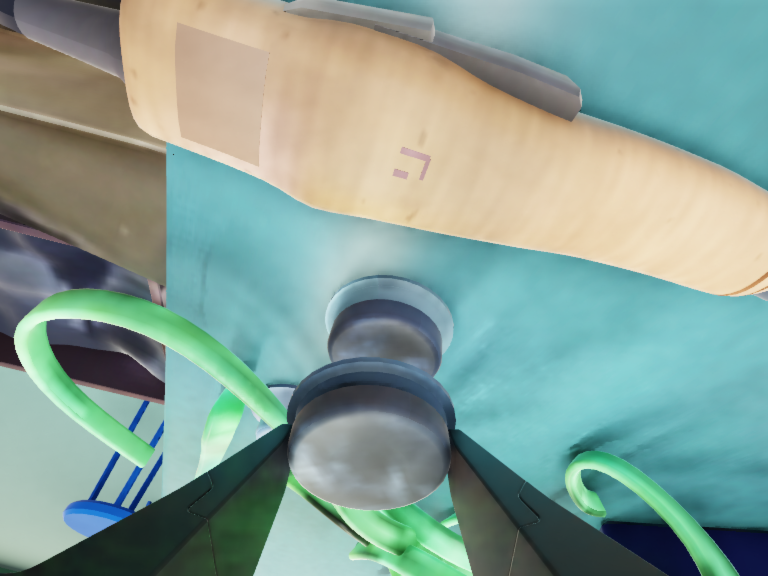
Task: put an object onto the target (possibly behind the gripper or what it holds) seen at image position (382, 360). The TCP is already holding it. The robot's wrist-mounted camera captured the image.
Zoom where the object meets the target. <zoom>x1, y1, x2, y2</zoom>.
<zoom>250, 260, 520, 530</zoom>
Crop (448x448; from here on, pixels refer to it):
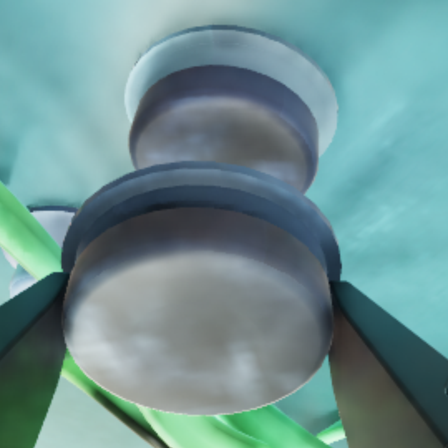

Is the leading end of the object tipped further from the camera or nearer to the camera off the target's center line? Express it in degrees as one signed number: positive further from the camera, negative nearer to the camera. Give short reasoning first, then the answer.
If it were straight, the object would be seen about 58° from end-on
It's seen about 50° from end-on
Its rear end leans 58 - 50 = 8° nearer to the camera, so its leading end points further from the camera
=> +8

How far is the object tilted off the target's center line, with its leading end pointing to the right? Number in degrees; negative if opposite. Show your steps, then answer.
Leading end at [201, 262]
10 mm back along its center line: [199, 304]
If it were straight, that would be at [193, 308]
The difference has a component of 4.9 px to the right
At about 5.22 px/mm, that's 4.9 / 5.22 = 0.9 mm
Its rear end leans asin(0.9 / 10) = 5° that way, so its leading end points to the left
=> -5

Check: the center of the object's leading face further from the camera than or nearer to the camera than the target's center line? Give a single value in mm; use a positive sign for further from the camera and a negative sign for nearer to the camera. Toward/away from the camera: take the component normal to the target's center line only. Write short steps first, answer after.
Leading end at [201, 262], target at [220, 167]
Gap along the axis ≈ 29.1 mm
Pushed straight on, it lands at [220, 154]
Its miss has a component of 12.3 px nearer to the camera
Scale that way ≈ 2.75 px/mm
Offset = 12.3 / 2.75 = 4.5 mm
=> -4.5
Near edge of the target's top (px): [231, 101]
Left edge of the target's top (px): [128, 150]
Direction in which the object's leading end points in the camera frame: [0.02, -0.53, 0.85]
